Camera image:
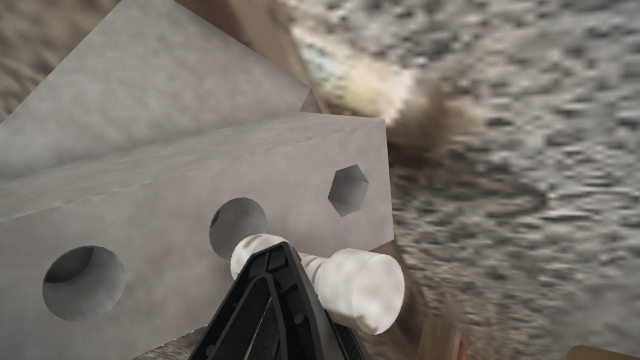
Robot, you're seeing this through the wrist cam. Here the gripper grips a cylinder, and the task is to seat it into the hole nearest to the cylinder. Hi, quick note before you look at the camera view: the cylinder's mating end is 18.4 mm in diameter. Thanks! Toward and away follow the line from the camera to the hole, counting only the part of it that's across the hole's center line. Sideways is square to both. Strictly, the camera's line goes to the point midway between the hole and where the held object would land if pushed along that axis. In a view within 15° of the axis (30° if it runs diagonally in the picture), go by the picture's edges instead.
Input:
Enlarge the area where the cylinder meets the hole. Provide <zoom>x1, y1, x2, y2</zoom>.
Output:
<zoom>150, 90, 420, 360</zoom>
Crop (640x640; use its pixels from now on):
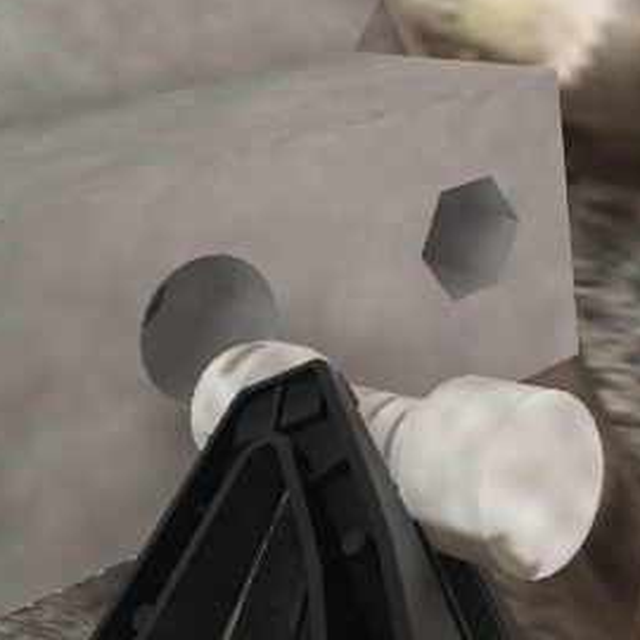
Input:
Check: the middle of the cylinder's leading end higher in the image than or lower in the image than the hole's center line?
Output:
lower
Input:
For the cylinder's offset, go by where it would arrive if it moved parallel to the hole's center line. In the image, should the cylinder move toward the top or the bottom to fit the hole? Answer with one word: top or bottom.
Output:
top
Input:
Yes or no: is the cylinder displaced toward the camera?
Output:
No
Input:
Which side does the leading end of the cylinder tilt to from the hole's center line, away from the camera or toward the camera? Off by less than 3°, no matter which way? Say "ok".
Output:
ok
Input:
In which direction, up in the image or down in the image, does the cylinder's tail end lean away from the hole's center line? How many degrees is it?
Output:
up, 8.2°
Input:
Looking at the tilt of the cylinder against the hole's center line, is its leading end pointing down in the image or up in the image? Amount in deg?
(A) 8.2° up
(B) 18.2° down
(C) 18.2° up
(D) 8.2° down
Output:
D
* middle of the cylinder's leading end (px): (243,407)
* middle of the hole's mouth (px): (211,330)
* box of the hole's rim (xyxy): [140, 254, 277, 406]
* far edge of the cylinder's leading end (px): (288,429)
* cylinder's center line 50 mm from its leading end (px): (529,480)
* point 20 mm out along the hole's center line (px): (294,369)
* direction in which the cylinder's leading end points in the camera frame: [-0.68, -0.03, 0.73]
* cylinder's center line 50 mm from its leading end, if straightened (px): (499,546)
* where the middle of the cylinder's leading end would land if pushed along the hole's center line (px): (232,401)
